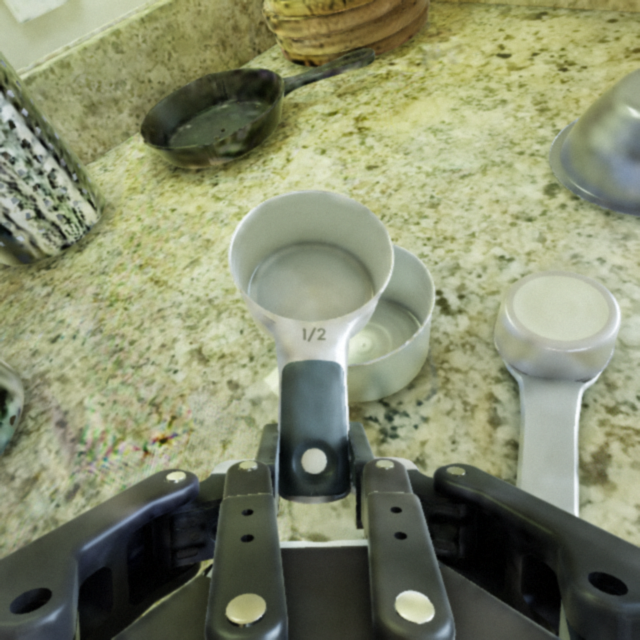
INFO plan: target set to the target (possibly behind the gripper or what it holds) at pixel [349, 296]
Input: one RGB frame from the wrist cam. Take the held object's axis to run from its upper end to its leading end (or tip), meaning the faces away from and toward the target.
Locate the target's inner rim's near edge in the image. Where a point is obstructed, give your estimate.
[372, 359]

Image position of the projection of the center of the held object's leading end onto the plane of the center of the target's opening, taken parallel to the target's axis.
[316, 307]

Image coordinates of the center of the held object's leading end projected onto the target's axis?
[345, 281]

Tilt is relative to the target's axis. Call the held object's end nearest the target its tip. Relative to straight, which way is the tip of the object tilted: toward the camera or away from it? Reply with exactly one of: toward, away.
away

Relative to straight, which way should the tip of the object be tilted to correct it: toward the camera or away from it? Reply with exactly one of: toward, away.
toward
